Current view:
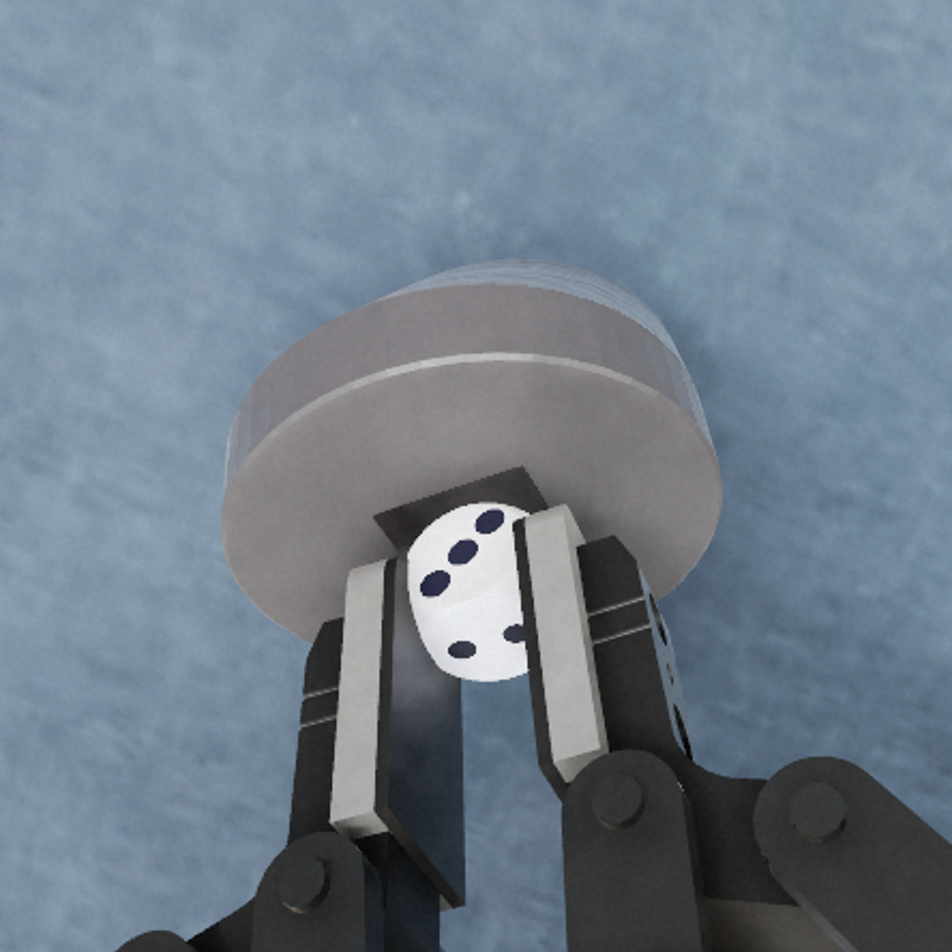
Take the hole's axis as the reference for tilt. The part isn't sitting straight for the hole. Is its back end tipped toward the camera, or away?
Toward
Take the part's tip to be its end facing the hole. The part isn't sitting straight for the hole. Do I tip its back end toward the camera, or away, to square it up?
Away
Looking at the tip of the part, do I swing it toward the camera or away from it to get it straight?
Toward
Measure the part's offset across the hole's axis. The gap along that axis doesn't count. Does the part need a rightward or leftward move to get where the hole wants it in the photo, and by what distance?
Leftward, 1 mm
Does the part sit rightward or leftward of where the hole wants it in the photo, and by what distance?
Rightward, 1 mm
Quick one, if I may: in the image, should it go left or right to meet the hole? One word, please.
left
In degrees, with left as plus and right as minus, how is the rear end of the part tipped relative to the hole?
+3°
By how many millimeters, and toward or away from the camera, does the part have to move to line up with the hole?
4 mm away from the camera.
